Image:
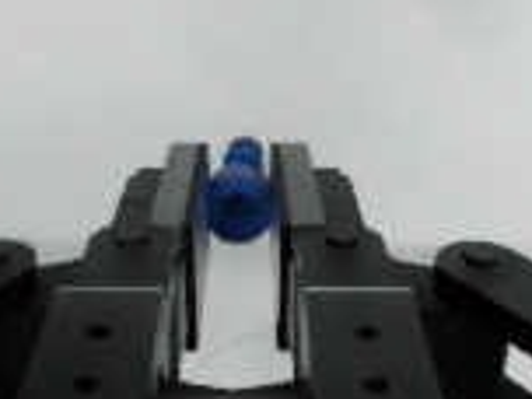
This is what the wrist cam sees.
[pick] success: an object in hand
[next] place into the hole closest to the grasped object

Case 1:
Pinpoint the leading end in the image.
(244, 161)

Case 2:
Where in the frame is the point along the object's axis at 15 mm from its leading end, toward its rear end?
(241, 185)

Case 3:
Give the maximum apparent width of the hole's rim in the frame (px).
39

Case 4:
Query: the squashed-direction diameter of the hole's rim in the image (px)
37

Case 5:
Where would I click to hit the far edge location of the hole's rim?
(241, 174)

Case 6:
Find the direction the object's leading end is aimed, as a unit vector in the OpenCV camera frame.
[0.04, -0.28, 0.96]

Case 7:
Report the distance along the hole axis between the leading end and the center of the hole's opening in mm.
Can't tell exactly from this far: roughly 5 to 26 mm. A closer look would help.

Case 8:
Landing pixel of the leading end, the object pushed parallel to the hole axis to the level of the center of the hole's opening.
(248, 132)

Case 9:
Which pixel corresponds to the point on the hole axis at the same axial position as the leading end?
(239, 186)

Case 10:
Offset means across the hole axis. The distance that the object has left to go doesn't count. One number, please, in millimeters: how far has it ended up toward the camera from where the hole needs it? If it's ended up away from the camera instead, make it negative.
+6 mm

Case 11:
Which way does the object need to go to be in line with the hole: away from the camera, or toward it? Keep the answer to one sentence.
It needs to go away from the camera.

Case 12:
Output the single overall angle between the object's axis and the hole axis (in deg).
0.9
